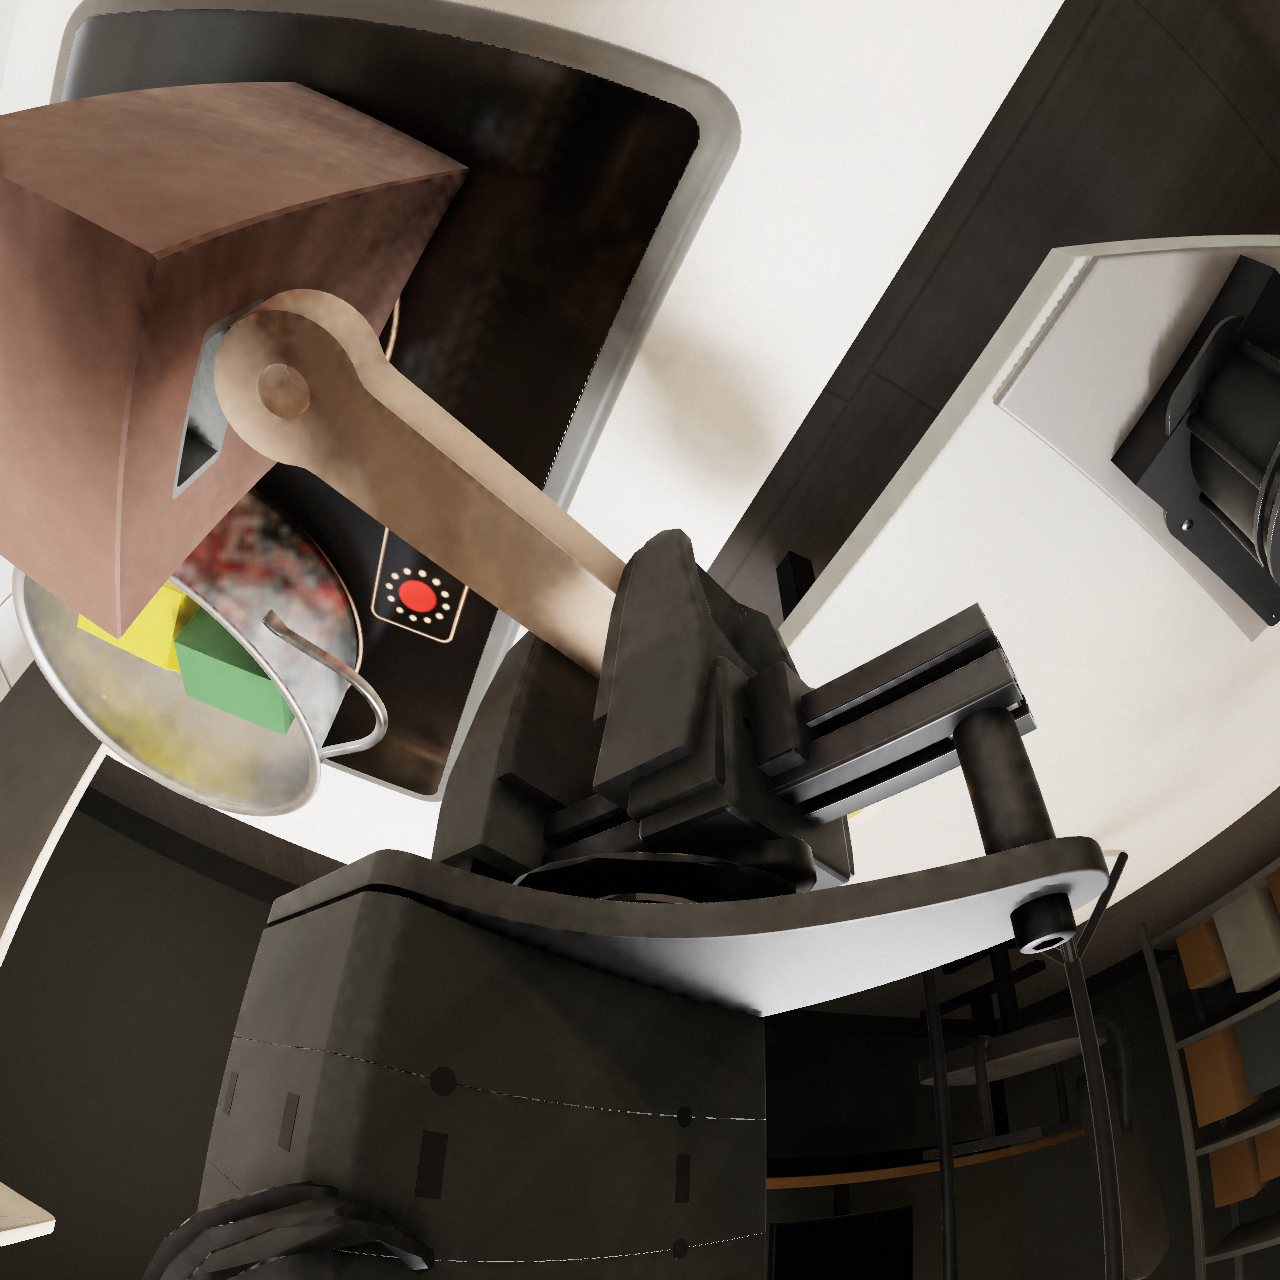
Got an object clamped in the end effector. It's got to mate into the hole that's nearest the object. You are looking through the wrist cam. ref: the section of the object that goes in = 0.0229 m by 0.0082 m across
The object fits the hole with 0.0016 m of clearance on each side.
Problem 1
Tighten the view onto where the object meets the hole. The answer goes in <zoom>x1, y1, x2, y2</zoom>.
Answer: <zoom>110, 70, 780, 740</zoom>
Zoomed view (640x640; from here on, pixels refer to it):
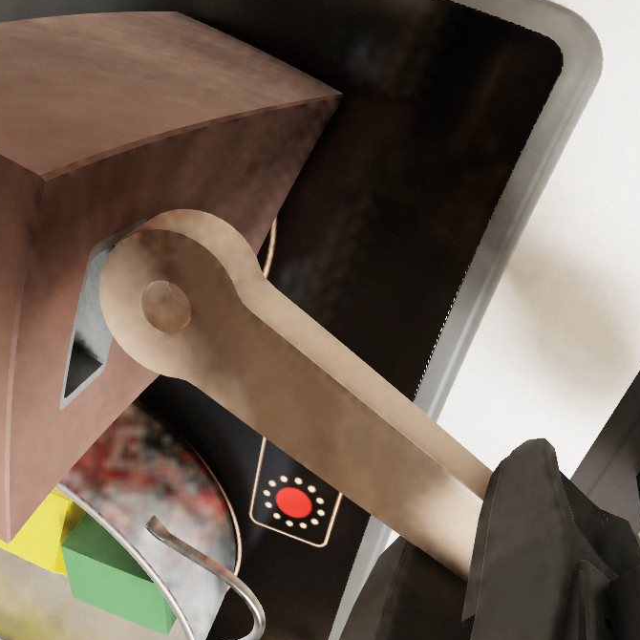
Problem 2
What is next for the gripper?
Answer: Swing the object's tail end 6.4° toward the top of the picture and 10.2° nearer to the camera, pivoting on its leading end. Move the object 9.9 mm toward the bottom of the picture and 7.5 mm further from the camera. Then slide it straight in.
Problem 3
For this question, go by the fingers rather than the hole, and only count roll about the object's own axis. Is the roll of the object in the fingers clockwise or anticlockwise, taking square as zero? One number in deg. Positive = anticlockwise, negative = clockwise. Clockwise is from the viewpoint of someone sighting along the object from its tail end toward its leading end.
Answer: 2.7
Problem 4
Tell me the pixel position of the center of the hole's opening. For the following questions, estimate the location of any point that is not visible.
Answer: (97, 317)
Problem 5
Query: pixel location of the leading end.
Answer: (120, 248)
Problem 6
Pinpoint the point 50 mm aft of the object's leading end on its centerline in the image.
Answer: (386, 456)
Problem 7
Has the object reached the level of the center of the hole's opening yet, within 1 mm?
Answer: Yes
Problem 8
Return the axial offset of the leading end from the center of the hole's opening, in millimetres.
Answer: 0.5 mm
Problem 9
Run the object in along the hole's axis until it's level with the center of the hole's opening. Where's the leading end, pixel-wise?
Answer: (117, 246)
